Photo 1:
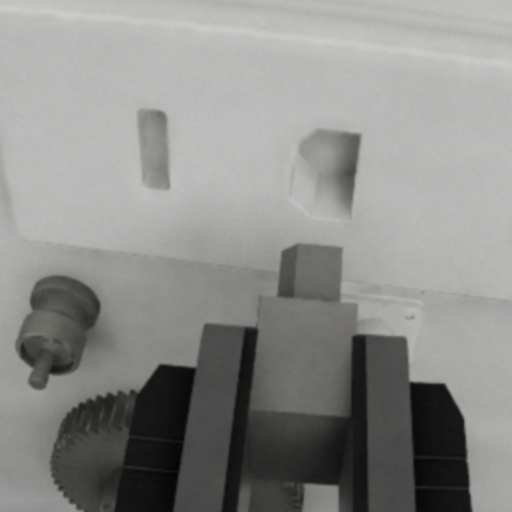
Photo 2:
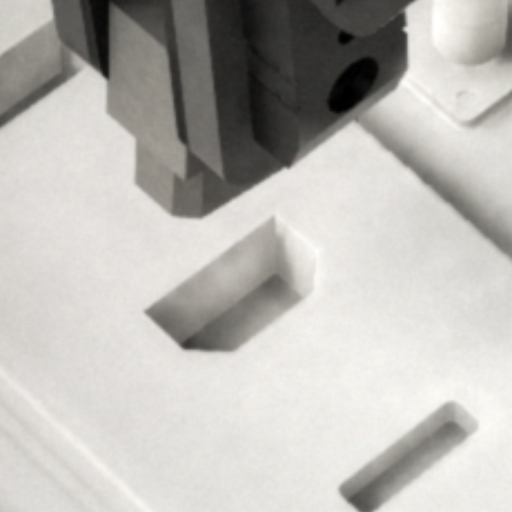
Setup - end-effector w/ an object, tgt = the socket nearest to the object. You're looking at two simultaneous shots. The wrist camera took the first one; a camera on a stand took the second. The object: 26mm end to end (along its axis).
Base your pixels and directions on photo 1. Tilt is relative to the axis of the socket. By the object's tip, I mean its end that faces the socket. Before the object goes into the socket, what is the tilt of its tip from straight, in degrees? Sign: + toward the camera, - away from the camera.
+7.1°

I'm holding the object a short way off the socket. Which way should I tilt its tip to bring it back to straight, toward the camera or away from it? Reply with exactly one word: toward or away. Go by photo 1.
away

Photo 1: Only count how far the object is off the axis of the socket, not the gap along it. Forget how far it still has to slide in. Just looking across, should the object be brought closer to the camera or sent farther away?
farther away

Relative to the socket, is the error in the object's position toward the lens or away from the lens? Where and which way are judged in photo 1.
Toward the lens

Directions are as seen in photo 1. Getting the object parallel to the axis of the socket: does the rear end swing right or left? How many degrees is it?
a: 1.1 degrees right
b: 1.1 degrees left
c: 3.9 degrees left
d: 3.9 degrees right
c

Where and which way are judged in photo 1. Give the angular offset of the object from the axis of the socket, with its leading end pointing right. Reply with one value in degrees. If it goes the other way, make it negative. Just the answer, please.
-3.9
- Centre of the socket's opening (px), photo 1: (323, 176)
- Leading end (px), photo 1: (309, 279)
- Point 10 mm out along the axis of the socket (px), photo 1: (316, 220)
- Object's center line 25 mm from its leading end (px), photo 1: (297, 444)
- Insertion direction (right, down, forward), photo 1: [0.06, -0.72, 0.70]
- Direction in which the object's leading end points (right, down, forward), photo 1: [0.02, -0.80, 0.59]
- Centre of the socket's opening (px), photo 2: (241, 290)
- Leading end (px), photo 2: (222, 167)
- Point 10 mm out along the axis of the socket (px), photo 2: (239, 236)
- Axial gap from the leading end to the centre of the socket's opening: 23.5 mm
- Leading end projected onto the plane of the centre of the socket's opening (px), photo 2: (226, 297)
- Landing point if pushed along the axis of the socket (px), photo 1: (327, 168)

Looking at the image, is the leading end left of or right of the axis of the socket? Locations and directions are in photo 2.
Left

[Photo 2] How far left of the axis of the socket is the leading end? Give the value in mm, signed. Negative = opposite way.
1.6
